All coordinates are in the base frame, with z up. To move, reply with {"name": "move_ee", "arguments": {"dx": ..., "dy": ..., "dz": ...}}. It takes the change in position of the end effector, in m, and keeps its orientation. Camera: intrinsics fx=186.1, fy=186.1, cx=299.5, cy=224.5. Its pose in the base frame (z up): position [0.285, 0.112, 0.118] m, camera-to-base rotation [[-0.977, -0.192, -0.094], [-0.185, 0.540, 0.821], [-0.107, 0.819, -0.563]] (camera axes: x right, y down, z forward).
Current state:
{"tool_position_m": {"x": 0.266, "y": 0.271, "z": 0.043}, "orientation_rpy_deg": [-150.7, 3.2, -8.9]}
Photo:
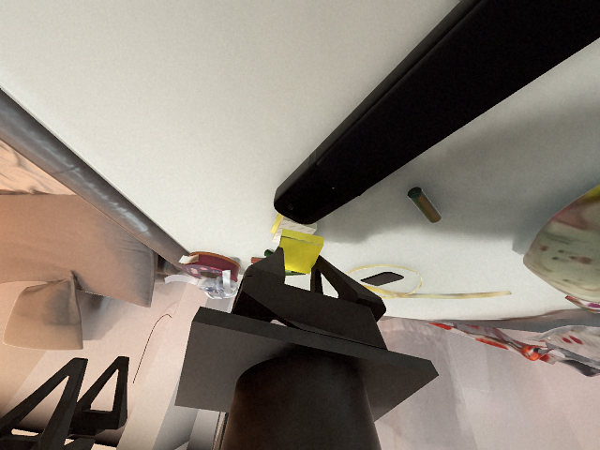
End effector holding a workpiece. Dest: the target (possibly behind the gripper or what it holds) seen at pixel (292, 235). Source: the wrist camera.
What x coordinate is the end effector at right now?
0.266
